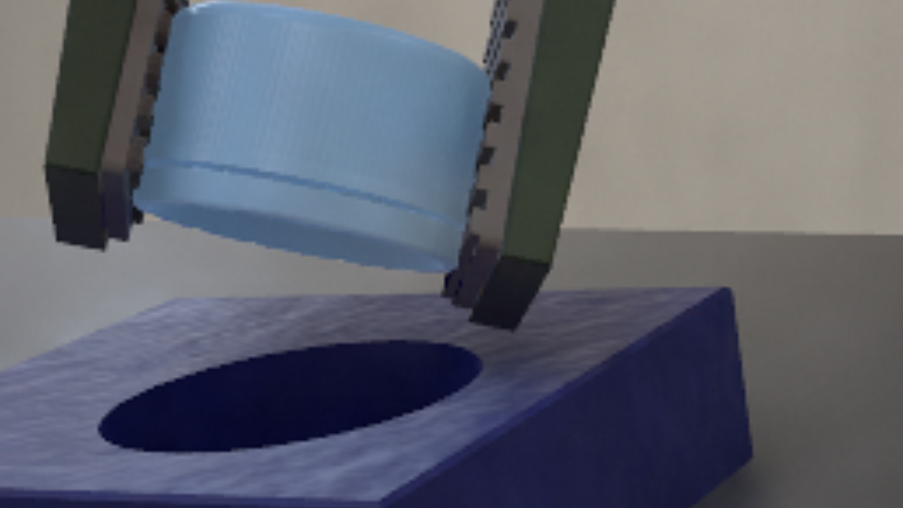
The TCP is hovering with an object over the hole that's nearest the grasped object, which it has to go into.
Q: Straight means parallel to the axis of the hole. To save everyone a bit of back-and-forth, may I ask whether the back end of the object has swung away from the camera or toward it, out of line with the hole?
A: Away
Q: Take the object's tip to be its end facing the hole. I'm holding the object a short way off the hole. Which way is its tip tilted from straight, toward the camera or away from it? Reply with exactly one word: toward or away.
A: toward
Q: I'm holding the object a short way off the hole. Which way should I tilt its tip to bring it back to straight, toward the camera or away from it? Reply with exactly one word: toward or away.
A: away
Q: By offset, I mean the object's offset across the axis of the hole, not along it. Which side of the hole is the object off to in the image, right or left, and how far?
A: Right, 3.0 mm
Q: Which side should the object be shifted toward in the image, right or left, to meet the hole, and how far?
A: Left, 3.0 mm
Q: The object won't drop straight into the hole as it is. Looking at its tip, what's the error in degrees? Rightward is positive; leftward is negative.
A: -21°
